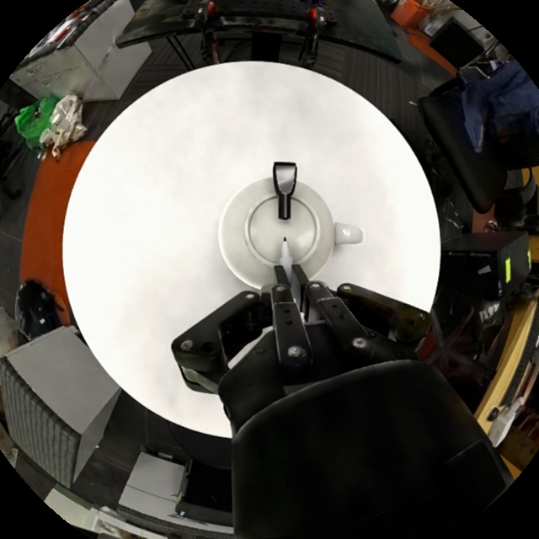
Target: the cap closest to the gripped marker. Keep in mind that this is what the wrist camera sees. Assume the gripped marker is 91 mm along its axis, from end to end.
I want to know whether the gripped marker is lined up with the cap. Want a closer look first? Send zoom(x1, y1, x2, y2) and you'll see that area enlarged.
zoom(240, 180, 340, 280)
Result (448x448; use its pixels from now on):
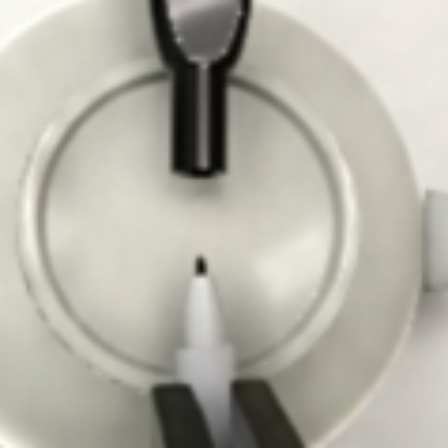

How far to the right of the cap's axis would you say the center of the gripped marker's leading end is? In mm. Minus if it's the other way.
0

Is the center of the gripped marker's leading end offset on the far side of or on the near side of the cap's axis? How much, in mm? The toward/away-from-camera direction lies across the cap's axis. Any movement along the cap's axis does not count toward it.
Unclear from this view: somewhere between 16 mm to the near side and 4 mm to the far side. I'd look again from closer, or from another side.

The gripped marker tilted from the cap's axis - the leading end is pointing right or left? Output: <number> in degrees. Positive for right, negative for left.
-4

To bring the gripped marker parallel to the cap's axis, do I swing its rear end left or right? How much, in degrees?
4° left

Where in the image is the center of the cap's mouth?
(199, 174)

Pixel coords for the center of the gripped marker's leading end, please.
(199, 252)

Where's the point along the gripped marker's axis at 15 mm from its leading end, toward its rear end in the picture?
(204, 340)

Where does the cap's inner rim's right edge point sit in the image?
(220, 174)

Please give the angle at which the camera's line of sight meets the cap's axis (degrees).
82

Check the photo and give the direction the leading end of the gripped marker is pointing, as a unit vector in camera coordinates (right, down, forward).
[-0.06, -0.99, -0.14]

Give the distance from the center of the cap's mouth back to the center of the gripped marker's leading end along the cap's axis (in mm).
14

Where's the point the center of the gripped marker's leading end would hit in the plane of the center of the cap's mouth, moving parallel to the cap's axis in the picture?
(200, 171)

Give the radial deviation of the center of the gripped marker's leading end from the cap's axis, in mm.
3
